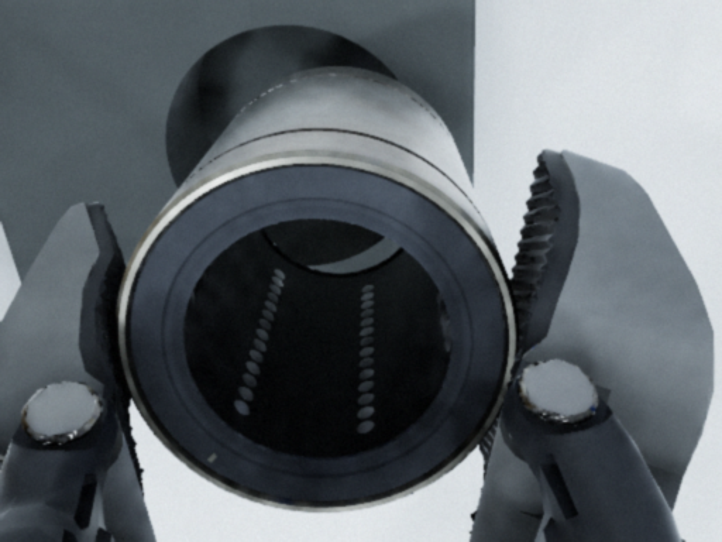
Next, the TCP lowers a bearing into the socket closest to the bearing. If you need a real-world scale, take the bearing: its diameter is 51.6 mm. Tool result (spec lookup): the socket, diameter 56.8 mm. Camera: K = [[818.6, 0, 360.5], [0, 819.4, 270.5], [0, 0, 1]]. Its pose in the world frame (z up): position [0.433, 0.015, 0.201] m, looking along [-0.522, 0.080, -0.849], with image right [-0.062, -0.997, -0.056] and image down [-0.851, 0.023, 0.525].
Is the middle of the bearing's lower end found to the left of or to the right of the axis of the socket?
Right

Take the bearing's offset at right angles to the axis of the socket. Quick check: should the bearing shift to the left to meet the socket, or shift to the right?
It should shift to the left.

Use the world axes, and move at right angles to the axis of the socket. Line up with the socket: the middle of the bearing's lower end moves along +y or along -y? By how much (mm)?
11 mm +y

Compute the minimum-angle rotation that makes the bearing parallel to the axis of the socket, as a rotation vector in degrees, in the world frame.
[-3, -10, 0]

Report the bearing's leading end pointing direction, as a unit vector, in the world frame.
[-0.17, 0.05, -0.98]

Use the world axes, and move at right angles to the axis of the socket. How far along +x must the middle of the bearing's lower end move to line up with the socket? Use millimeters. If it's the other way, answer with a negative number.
3

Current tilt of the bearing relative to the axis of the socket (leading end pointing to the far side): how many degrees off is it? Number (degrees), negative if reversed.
10.0

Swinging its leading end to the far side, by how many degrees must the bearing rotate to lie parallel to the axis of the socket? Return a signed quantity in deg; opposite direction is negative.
-10.0

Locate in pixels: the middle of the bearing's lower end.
(338, 193)

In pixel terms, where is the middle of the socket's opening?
(294, 155)

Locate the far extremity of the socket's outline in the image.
(270, 262)

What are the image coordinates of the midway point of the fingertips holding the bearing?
(319, 225)

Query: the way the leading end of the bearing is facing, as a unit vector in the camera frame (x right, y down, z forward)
[0.01, -0.37, 0.93]

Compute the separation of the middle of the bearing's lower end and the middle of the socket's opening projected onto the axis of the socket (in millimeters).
13

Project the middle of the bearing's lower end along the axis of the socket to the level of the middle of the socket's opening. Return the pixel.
(343, 166)

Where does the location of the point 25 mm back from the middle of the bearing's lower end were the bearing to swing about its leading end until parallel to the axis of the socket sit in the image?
(327, 254)

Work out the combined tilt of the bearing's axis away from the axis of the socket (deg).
10.0
